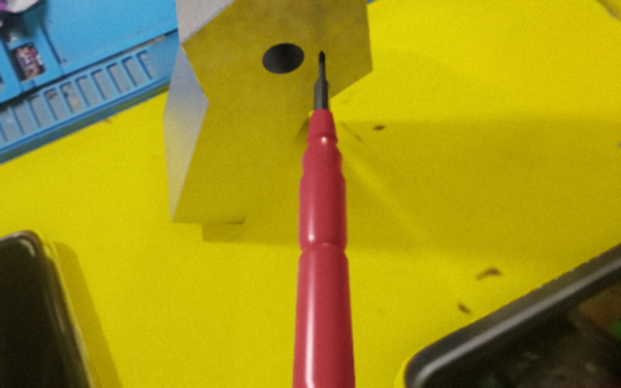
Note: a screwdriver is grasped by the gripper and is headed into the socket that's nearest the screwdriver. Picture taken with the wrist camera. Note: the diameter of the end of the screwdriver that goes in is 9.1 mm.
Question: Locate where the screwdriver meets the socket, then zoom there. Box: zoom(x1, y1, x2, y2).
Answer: zoom(220, 0, 410, 190)
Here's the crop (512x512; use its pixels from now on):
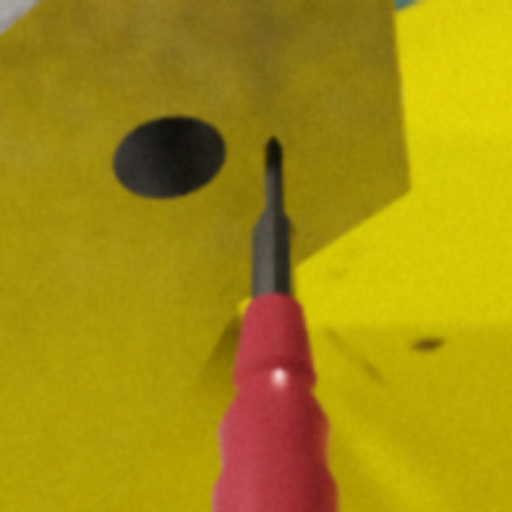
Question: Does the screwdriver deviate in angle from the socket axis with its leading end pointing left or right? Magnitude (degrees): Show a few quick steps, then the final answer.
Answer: Leading end at (273, 135)
30 mm back along its center line: (274, 410)
If it were straight, that would be at (344, 402)
The difference has a component of 70.0 px left
At about 12.4 px/mm, that's 70.0 / 12.4 = 5.6 mm
Its back end leans asin(5.6 / 30) = 11° that way, so its leading end points right
Answer: right, 11 deg
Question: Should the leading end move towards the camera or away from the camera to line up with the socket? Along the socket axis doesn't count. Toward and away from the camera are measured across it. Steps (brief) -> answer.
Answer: Leading end at (273, 135), socket at (169, 158)
Gap along the axis ≈ 2.0 mm
Pushed straight in, it lands at (268, 119)
Its miss has a component of 13.6 px towards the camera
Scale that way ≈ 7.77 px/mm
Offset = 13.6 / 7.77 = 1.8 mm
Answer: away
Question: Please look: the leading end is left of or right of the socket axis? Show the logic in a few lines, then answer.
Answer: Leading end at (273, 135), socket at (169, 158)
Gap along the axis ≈ 2.0 mm
Pushed straight in, it lands at (268, 119)
Its miss has a component of 105.8 px right
Scale that way ≈ 10.98 px/mm
Offset = 105.8 / 10.98 = 9.6 mm
Answer: right
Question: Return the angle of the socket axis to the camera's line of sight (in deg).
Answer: 47 deg
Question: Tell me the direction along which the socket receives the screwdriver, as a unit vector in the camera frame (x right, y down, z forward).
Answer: [-0.18, -0.84, 0.51]
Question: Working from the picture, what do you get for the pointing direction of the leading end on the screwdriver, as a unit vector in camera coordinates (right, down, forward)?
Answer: [0.00, -0.86, 0.51]
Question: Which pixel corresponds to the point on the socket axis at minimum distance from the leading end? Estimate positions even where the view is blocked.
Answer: (173, 174)
